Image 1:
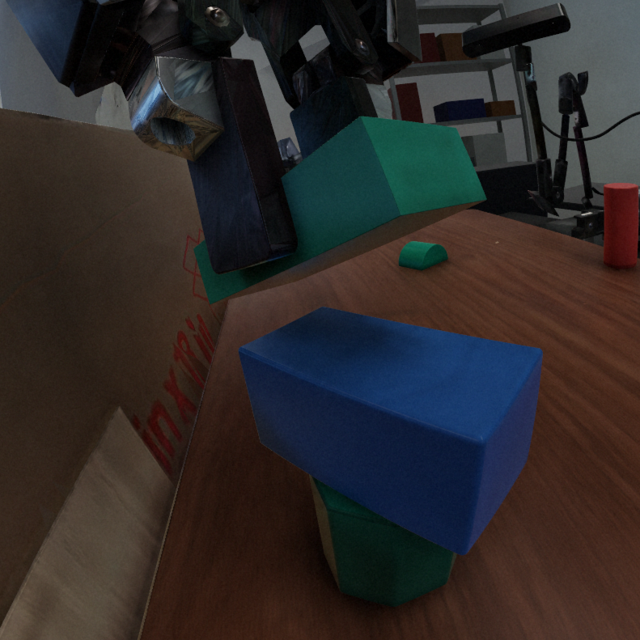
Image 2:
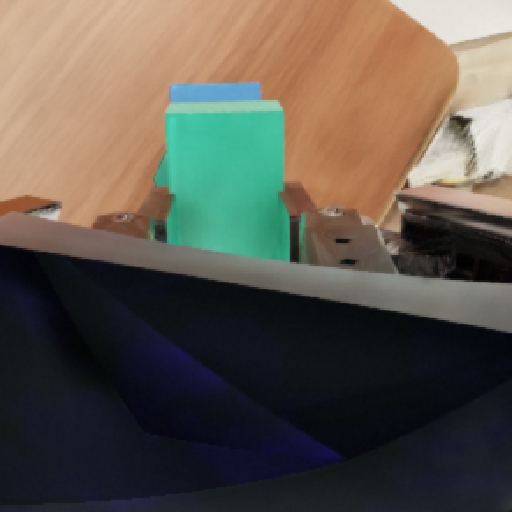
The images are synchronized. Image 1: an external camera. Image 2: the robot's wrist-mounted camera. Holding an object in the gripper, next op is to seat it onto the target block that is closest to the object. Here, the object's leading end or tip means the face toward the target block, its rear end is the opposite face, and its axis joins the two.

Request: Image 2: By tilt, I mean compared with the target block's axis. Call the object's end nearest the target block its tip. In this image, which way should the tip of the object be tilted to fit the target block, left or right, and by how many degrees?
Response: Left, 5 degrees
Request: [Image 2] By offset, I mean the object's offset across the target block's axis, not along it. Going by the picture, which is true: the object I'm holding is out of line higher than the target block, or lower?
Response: lower
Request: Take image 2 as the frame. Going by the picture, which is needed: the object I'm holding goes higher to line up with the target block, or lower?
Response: higher
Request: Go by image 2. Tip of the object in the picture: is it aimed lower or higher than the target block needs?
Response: higher
